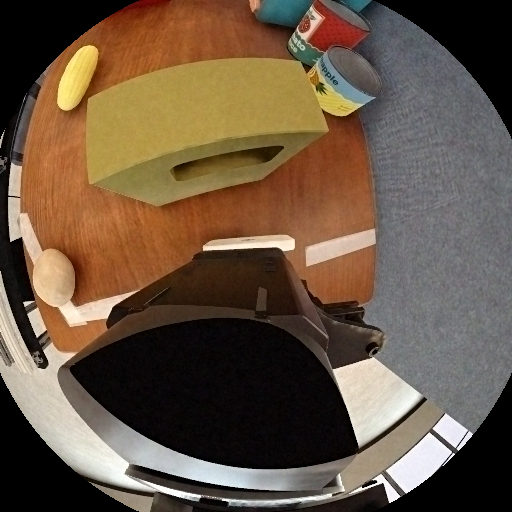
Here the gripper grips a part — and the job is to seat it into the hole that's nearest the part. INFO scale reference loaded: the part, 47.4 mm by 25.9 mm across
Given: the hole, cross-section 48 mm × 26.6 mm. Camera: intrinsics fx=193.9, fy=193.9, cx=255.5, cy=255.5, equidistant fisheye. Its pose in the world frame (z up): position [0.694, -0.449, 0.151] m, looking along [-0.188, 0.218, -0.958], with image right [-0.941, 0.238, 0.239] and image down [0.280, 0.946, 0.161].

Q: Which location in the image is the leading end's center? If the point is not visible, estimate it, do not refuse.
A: [248, 239]

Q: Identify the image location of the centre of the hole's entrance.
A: [226, 162]

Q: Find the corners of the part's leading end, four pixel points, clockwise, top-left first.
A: [200, 247], [210, 240], [286, 234], [296, 239]

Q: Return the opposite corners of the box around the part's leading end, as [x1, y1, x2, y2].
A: [200, 234, 296, 247]

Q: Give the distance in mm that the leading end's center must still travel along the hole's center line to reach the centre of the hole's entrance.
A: 38.1 mm

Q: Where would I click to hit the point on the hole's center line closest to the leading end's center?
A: [247, 245]

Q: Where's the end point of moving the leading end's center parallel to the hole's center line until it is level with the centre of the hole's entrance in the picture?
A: [231, 172]

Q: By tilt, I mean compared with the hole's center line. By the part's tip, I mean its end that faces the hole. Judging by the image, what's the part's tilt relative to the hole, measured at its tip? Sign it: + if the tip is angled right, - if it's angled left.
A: 10°

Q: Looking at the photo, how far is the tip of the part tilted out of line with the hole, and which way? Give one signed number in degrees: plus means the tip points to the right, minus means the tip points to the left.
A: 10°

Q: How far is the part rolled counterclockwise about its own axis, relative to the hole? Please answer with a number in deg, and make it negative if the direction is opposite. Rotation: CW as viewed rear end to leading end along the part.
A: +12

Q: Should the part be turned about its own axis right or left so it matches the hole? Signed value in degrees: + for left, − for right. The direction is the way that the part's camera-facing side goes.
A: -12

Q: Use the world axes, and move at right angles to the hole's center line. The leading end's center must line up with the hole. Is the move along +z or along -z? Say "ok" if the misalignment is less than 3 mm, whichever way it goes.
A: +z

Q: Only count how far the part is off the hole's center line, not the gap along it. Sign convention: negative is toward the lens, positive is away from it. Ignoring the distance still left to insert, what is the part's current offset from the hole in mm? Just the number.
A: 20.3

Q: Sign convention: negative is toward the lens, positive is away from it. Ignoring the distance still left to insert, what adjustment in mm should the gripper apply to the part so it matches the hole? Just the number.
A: -20.3

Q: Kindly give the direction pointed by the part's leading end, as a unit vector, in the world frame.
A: [-0.17, -0.99, 0.03]

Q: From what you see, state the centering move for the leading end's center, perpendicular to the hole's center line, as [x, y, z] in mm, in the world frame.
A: [4.4, 0.0, 19.8]

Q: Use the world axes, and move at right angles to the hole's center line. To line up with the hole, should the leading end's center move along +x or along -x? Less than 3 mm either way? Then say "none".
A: +x
